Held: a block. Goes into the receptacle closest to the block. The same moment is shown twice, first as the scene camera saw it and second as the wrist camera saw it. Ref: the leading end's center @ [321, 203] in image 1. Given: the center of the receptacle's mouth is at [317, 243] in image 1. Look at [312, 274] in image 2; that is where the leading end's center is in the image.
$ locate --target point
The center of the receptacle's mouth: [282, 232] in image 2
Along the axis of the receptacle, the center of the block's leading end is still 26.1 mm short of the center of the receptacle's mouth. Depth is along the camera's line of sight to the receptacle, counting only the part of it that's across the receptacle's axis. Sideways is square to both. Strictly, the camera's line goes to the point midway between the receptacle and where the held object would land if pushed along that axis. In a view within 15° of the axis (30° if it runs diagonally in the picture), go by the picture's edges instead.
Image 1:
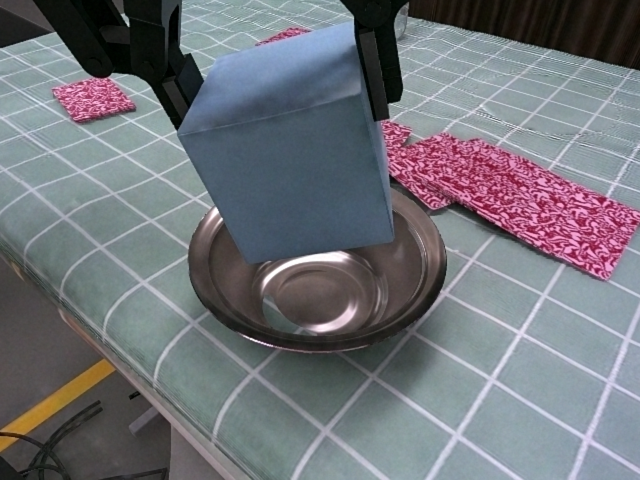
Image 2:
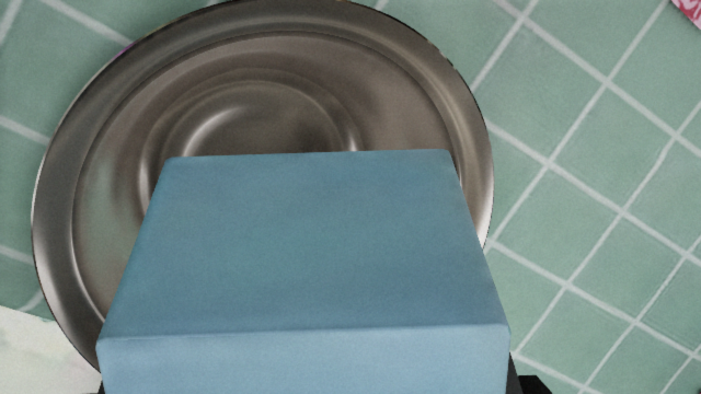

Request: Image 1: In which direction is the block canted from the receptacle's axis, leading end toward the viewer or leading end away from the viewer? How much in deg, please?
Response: away, 1°
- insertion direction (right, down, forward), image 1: [-0.01, 0.74, 0.67]

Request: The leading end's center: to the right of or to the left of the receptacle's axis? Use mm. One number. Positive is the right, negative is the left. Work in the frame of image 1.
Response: 1.8

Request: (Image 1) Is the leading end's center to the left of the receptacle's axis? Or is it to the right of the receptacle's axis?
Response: right
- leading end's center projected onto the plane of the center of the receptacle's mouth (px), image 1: [320, 242]
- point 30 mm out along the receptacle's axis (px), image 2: [310, 286]
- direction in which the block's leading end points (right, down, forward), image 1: [0.26, 0.71, 0.65]
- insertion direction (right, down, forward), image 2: [-0.31, -0.42, 0.85]

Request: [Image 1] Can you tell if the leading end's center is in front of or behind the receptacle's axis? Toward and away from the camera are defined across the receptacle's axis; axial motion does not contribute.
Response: behind
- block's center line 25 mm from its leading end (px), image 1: [306, 161]
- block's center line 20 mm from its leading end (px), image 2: [312, 322]

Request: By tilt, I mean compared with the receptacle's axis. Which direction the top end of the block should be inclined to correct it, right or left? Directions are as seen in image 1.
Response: It should be inclined to the right.

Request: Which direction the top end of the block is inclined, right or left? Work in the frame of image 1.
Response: It is inclined to the left.
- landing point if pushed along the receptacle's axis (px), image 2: [288, 228]
